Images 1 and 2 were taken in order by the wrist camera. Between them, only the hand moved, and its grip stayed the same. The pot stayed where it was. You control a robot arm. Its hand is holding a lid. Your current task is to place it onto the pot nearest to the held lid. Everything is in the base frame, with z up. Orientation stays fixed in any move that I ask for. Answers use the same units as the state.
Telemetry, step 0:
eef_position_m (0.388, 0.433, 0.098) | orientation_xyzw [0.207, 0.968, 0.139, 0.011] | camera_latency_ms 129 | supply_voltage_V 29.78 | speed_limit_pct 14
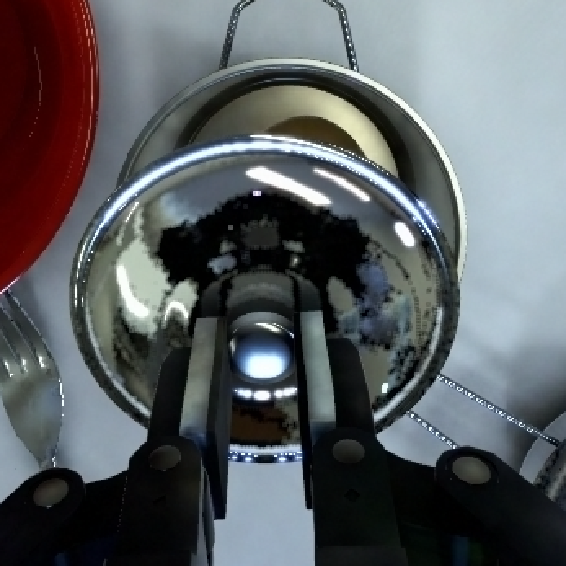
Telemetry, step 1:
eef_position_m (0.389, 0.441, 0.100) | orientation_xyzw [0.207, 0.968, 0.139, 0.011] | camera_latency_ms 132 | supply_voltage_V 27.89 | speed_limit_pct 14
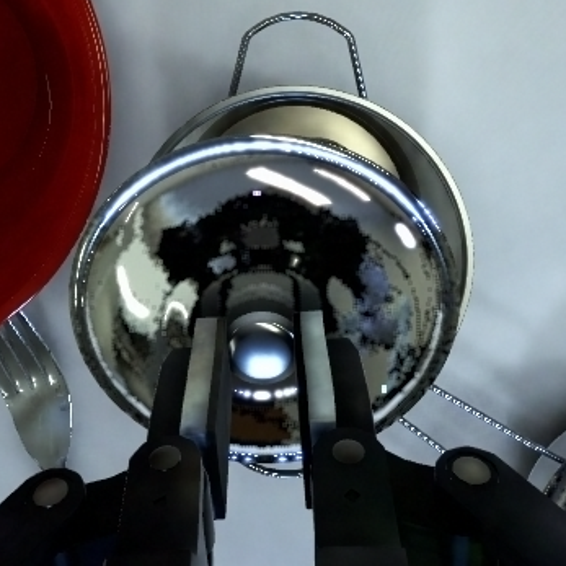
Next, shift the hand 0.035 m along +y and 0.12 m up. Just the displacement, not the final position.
(0.000, 0.035, 0.120)

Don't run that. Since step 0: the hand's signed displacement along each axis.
(0.001, 0.008, 0.002)
